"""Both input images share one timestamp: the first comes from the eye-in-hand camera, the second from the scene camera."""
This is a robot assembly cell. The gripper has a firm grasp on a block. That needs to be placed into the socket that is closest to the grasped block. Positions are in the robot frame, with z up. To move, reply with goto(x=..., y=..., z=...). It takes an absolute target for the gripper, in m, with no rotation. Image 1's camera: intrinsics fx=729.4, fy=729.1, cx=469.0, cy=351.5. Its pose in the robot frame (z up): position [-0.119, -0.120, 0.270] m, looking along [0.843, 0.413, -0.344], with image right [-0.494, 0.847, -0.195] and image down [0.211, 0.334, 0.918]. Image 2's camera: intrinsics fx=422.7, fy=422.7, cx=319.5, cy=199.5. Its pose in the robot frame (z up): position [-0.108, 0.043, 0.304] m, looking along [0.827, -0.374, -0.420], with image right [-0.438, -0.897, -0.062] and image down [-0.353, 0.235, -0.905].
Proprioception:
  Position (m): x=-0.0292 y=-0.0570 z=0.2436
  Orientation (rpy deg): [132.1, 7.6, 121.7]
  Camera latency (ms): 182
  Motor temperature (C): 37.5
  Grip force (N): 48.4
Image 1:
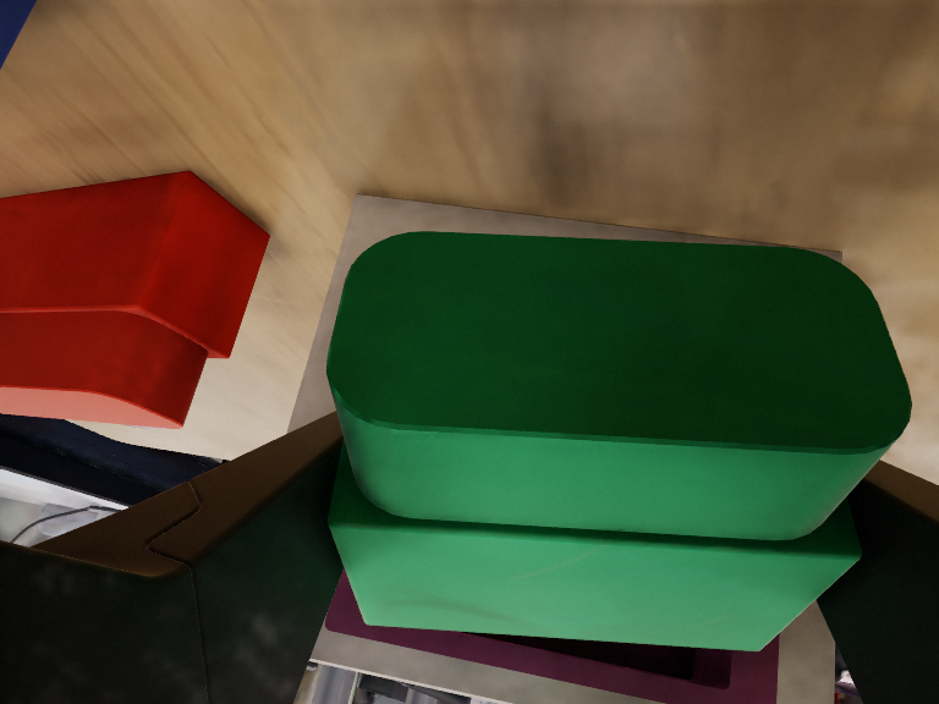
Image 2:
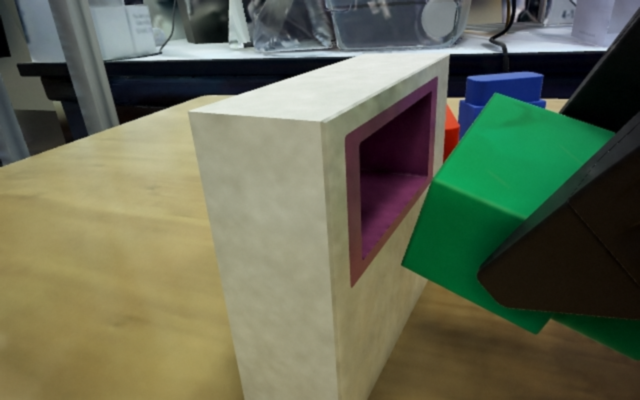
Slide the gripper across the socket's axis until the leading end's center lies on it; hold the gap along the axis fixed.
goto(x=-0.0291, y=-0.0571, z=0.2437)
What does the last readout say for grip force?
48.4 N
